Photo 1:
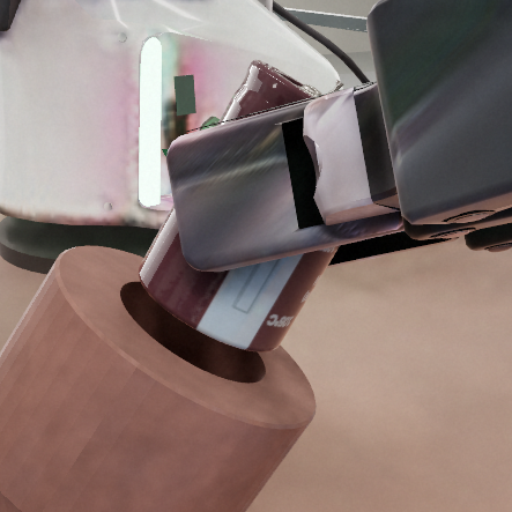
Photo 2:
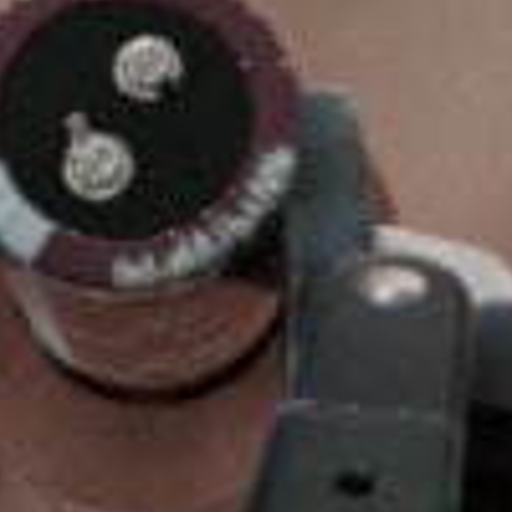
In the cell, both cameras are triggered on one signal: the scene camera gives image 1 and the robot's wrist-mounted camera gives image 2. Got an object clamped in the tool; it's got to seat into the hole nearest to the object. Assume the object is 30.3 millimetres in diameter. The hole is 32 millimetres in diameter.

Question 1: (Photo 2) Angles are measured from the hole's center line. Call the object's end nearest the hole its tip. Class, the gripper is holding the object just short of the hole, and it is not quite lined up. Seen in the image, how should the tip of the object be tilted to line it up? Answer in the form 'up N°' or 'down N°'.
up 3°
